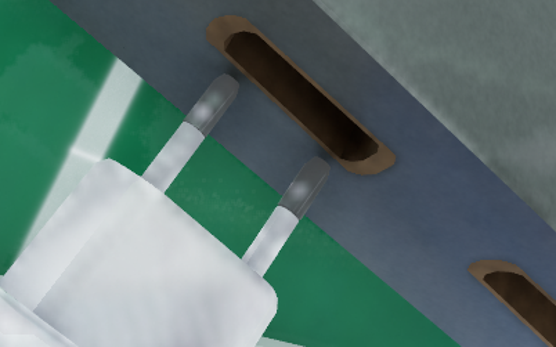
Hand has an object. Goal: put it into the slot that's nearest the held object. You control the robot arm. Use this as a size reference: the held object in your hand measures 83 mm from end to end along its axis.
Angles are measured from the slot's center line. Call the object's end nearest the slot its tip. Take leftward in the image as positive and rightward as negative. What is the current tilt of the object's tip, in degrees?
-7°

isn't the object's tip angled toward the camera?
yes

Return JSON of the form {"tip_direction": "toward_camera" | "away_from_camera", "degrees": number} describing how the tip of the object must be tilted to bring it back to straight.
{"tip_direction": "away_from_camera", "degrees": 14}

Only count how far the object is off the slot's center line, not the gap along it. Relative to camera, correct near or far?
Near

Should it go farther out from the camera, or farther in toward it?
Farther in toward the camera, 7 mm.

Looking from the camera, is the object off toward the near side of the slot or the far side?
Far side

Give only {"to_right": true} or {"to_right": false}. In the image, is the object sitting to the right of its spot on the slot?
{"to_right": false}
